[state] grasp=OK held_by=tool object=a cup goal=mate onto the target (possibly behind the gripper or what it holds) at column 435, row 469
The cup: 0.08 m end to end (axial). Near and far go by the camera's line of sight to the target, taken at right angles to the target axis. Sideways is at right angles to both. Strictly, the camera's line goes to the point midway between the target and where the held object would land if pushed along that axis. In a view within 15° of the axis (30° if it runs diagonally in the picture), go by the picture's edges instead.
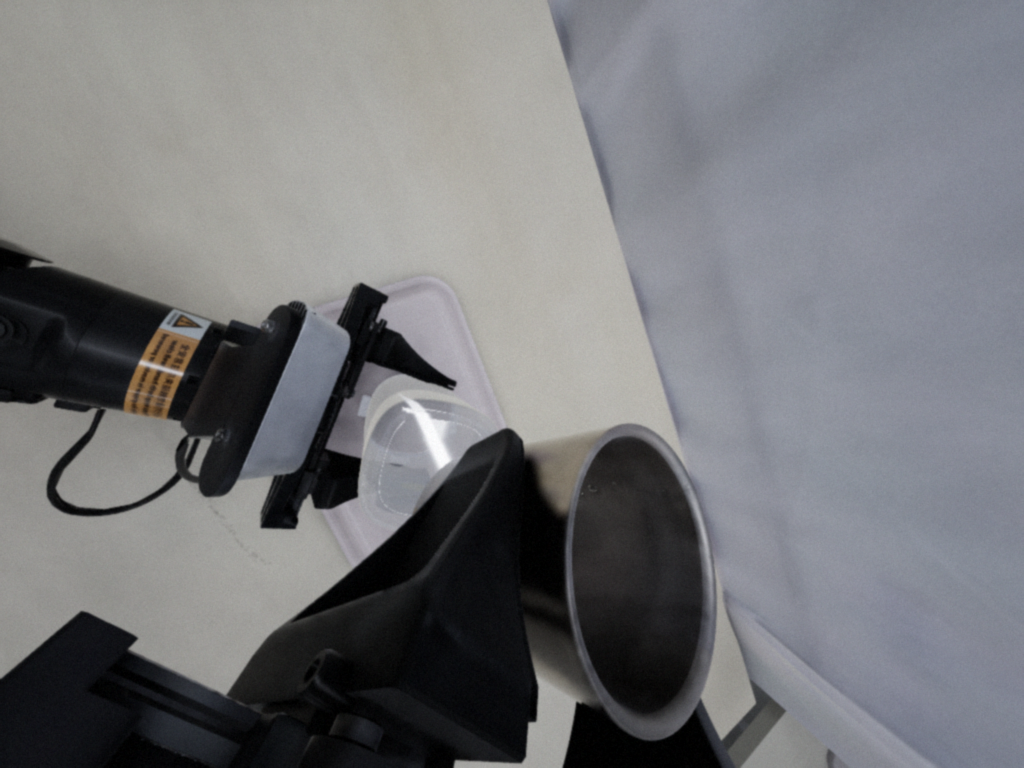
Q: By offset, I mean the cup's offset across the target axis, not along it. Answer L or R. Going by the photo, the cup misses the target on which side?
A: R
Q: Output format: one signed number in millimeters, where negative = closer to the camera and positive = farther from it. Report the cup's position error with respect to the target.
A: 29.1
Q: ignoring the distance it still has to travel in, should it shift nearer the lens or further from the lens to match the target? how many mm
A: nearer the lens, 29.1 mm
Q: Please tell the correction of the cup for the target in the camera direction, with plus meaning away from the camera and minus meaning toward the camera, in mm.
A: -29.1 mm
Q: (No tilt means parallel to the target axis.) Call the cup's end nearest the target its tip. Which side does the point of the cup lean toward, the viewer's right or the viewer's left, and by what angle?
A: The viewer's left, 26°
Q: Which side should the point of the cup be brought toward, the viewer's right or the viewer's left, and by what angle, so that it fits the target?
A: The viewer's right, 26°
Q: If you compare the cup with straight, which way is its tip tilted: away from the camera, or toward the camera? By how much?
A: Away from the camera, 9 degrees
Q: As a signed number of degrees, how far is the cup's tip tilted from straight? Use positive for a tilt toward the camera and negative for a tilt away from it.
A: -9°
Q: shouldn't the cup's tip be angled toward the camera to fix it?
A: yes
